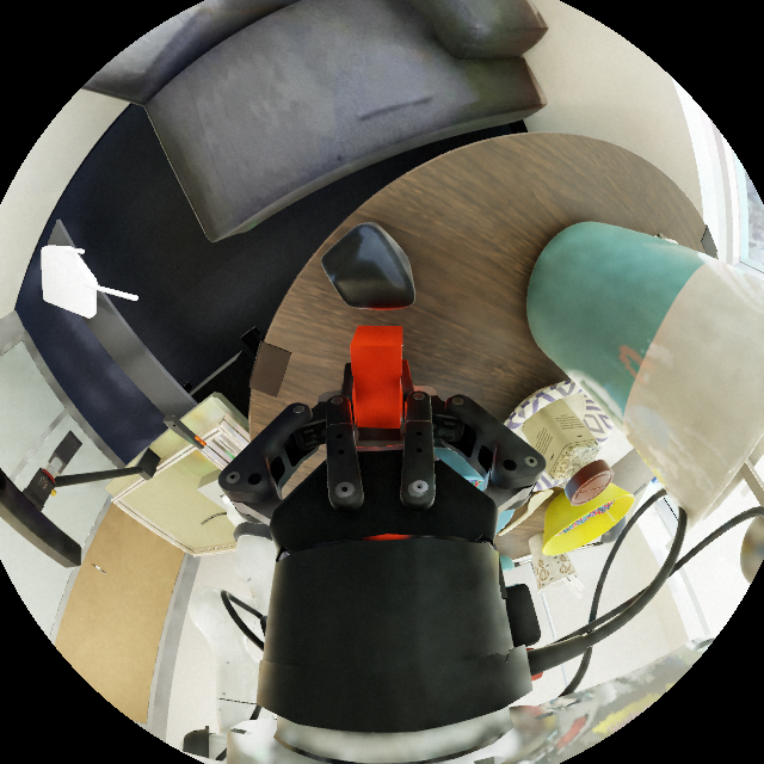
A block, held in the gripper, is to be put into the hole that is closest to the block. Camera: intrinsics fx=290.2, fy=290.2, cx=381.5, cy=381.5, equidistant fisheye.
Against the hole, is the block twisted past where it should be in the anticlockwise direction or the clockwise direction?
clockwise
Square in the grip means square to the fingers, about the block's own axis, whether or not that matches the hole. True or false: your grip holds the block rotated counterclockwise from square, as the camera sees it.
False
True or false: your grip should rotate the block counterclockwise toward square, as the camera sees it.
True
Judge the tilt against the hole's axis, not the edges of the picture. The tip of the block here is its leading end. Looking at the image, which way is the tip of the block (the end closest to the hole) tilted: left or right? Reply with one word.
right
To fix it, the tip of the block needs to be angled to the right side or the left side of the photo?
It needs to be angled to the left side.
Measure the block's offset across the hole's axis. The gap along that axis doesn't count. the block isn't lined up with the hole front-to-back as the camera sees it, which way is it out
back, away from the camera
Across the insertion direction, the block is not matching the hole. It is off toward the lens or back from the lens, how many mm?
Back from the lens, 8.8 mm.
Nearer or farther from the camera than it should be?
farther
